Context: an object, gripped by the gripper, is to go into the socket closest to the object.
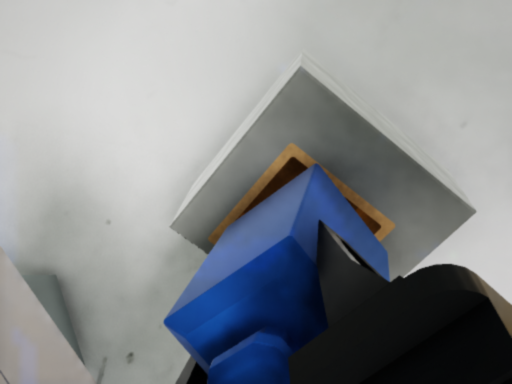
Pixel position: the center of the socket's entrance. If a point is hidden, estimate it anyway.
(299, 232)

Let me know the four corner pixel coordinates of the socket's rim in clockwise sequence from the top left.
(292, 155), (382, 226), (305, 300), (219, 238)

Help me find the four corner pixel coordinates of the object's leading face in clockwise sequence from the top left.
(225, 227), (317, 161), (388, 253), (294, 310)

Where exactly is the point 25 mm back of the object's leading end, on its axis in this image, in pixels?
(297, 268)

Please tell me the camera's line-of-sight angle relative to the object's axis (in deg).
24

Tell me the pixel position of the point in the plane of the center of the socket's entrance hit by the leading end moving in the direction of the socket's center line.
(305, 233)

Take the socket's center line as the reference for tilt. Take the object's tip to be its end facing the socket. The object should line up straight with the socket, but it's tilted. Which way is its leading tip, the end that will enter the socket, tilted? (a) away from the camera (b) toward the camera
a

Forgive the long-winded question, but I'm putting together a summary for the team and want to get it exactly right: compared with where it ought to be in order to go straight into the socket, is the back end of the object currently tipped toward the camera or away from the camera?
Toward

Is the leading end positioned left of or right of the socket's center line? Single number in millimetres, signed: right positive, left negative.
2

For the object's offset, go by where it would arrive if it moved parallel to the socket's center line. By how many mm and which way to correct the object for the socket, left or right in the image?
2 mm left

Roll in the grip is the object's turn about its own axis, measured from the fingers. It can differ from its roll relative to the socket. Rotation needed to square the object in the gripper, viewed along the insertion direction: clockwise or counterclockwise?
Counterclockwise

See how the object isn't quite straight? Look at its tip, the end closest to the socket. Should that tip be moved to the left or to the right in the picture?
Left

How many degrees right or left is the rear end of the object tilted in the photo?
6° left.

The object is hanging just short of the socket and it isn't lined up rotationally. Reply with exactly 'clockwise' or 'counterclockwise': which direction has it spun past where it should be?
clockwise

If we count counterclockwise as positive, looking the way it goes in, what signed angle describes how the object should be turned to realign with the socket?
12°
